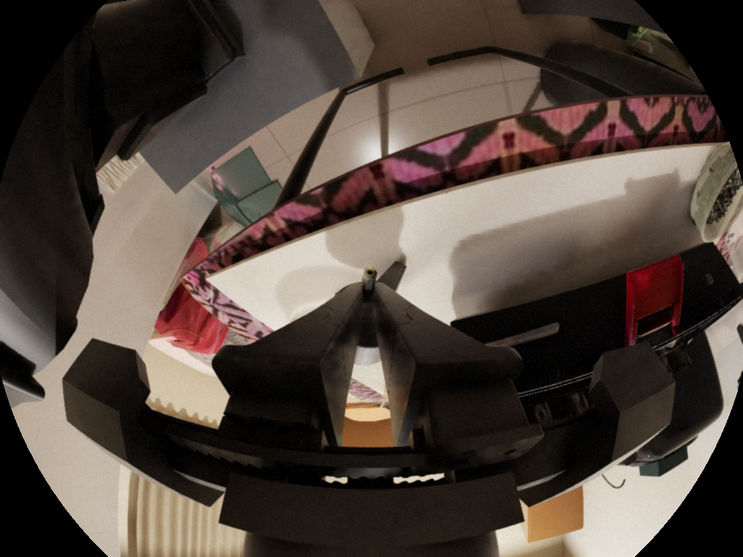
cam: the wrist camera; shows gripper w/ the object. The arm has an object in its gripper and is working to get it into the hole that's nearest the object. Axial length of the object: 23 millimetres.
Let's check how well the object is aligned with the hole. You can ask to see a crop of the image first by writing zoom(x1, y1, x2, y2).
zoom(310, 240, 410, 340)
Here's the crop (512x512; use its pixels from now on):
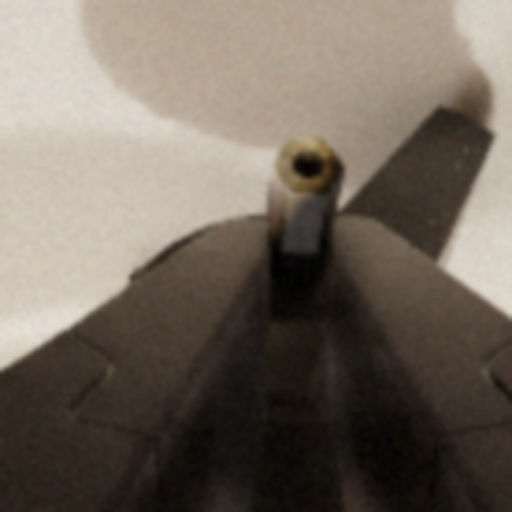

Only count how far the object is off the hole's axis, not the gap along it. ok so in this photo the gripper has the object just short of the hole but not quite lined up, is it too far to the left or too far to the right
too far to the left

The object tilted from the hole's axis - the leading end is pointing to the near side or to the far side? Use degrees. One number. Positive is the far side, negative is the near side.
9

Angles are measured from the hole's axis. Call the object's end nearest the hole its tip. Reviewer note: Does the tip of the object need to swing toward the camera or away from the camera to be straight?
The tip needs to swing 9° toward the camera.

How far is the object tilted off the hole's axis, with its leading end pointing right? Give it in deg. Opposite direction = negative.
2

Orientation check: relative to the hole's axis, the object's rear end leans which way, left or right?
left

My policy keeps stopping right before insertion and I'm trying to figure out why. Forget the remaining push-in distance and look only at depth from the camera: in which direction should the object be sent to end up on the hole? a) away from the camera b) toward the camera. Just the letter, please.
b

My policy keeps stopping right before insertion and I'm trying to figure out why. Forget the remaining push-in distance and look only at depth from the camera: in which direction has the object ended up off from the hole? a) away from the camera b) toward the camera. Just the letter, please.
a
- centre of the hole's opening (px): (297, 368)
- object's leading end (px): (291, 282)
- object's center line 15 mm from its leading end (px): (301, 210)
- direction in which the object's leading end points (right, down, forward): [-0.08, 0.49, 0.87]
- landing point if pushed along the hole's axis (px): (283, 315)
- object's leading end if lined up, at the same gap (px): (305, 336)
